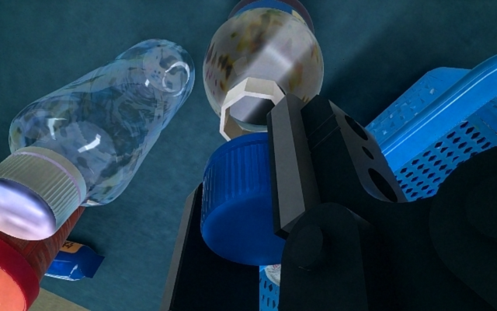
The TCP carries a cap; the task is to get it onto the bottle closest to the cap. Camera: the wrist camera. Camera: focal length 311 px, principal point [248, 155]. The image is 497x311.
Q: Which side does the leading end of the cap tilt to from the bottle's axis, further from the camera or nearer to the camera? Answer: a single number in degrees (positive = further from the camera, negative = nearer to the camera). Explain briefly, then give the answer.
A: Leading end at [261, 176]
10 mm back along its center line: [264, 206]
If it were straight, that would be at [259, 201]
The difference has a component of 5.3 px further from the camera
At about 3.19 px/mm, that's 5.3 / 3.19 = 1.7 mm
Its back end leans asin(1.7 / 10) = 10° that way, so its leading end points nearer to the camera
Answer: -10

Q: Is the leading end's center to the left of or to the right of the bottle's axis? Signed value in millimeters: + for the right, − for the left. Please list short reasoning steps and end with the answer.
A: Leading end at [261, 176], bottle at [253, 125]
Gap along the axis ≈ 30.3 mm
Pushed straight on, it lands at [266, 125]
Its miss has a component of 12.9 px to the right
Scale that way ≈ 2.87 px/mm
Offset = 12.9 / 2.87 = 4.5 mm
Answer: +4.5

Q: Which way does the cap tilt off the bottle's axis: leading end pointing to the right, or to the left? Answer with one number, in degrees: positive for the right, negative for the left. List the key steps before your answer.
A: Leading end at [261, 176]
10 mm back along its center line: [264, 206]
If it were straight, that would be at [259, 201]
The difference has a component of 6.0 px to the right
At about 4.17 px/mm, that's 6.0 / 4.17 = 1.4 mm
Its back end leans asin(1.4 / 10) = 8° that way, so its leading end points to the left
Answer: -8
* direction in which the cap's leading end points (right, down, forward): [-0.03, -0.67, 0.74]
